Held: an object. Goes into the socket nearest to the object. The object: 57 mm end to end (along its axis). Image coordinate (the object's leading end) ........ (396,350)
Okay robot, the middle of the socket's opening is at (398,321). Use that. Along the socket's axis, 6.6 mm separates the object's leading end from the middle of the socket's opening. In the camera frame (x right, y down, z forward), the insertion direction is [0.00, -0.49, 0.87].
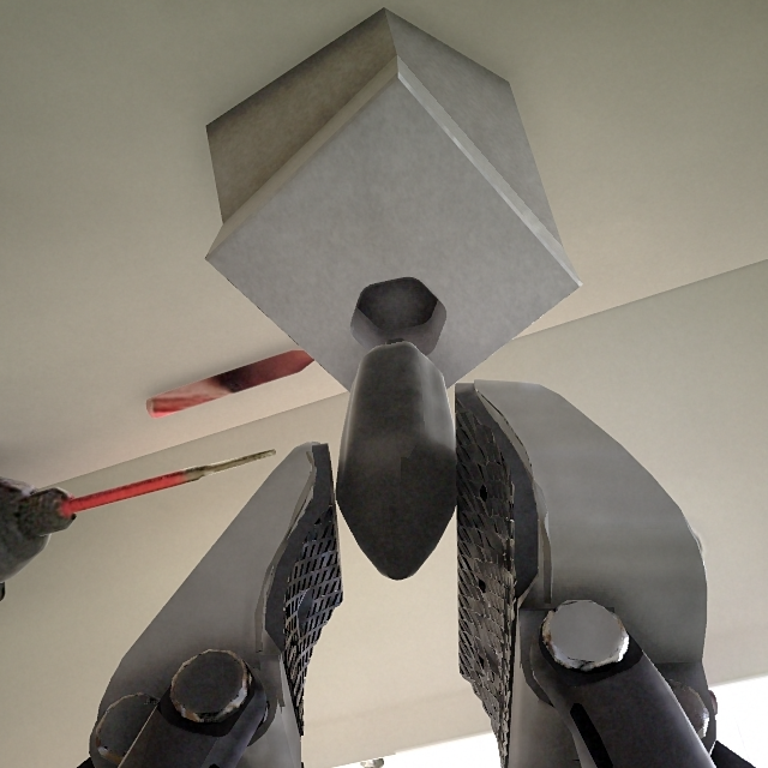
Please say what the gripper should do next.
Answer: Tilt the object's rear end 5° toward the viewer, pivoting on its leading end. Shift the object 3.0 mm toward the viewer. Then guide it straight in.
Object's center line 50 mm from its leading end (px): (398,535)
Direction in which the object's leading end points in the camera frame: [0.01, -0.57, 0.83]
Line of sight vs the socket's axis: 25°
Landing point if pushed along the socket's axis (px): (396,335)
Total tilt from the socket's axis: 5°
